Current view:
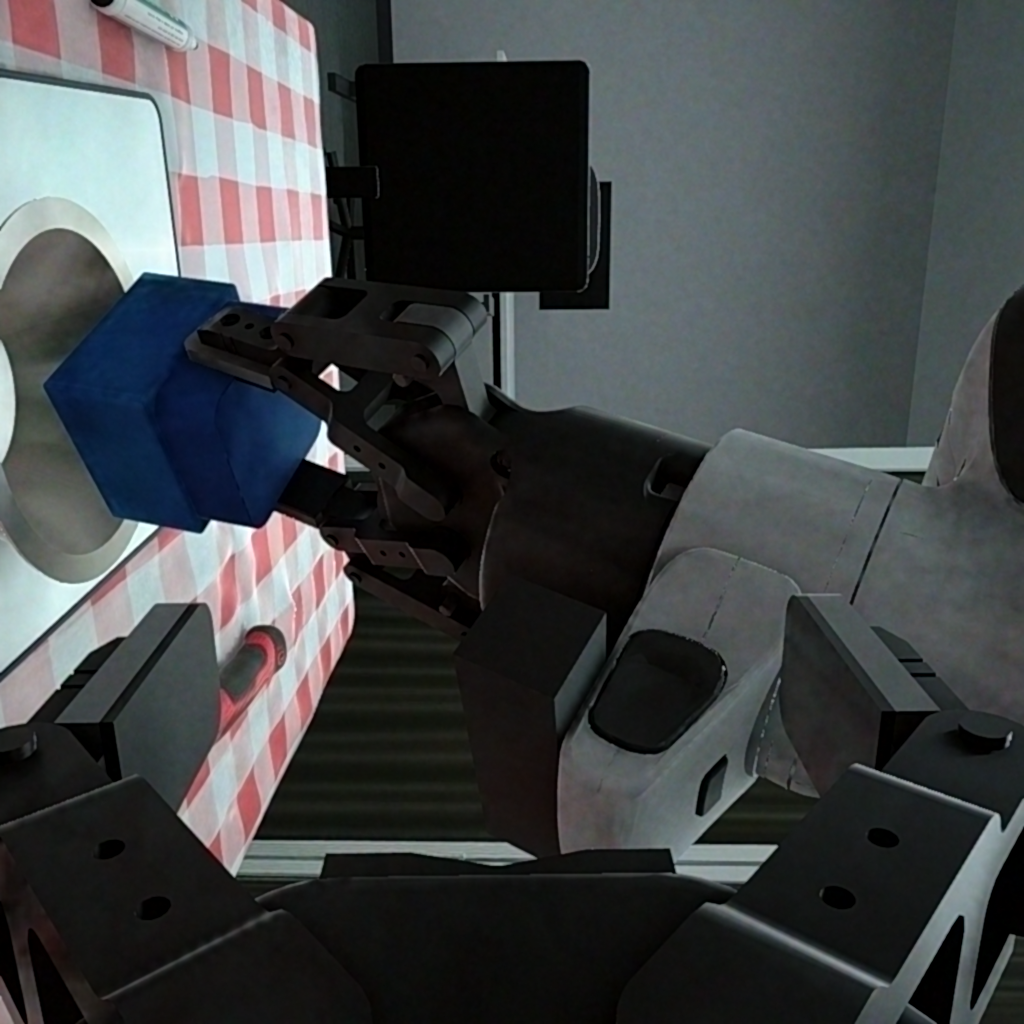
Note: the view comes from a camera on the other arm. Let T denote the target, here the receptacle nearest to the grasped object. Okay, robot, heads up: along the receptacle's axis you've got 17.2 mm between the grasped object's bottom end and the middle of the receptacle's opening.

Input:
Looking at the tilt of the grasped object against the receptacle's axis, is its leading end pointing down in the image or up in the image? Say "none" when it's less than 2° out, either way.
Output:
up
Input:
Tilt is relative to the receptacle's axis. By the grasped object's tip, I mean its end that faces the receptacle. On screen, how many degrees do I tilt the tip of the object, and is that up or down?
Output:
8°, down
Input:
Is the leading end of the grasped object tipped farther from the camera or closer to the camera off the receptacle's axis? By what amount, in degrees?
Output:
farther, 12°
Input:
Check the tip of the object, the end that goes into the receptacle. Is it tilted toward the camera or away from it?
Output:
Away from it
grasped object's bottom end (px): (127, 395)
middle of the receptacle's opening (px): (81, 394)
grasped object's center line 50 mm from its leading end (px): (252, 416)
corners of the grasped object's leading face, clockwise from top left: (143, 269), (195, 403), (111, 518), (38, 384)
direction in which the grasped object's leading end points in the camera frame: [-0.96, -0.17, 0.22]
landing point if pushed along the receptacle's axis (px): (80, 395)
